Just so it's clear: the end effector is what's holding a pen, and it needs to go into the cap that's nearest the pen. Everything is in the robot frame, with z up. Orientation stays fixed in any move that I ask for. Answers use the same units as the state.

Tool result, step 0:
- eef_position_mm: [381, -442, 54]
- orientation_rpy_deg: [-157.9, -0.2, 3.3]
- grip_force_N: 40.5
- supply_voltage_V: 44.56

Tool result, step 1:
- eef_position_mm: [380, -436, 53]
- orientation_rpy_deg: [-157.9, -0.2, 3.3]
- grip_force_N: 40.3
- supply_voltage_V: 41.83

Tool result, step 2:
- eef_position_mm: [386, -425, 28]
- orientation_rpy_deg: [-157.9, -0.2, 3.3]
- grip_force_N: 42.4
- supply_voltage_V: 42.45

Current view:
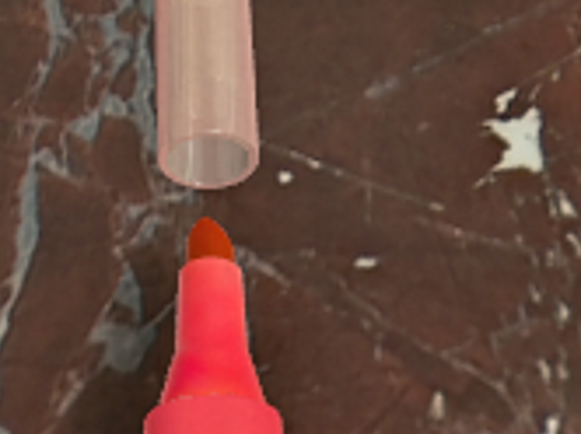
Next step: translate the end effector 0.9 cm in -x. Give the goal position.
[377, -425, 28]
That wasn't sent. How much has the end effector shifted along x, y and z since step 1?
[6, 11, -25]
